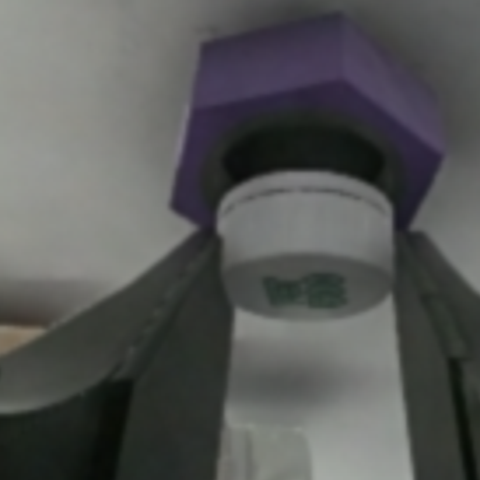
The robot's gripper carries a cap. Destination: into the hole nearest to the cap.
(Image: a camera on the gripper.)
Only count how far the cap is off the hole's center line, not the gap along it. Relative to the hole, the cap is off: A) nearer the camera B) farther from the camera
B
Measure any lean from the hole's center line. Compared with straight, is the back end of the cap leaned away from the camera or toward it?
Away from the camera
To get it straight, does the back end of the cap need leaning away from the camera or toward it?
Toward the camera
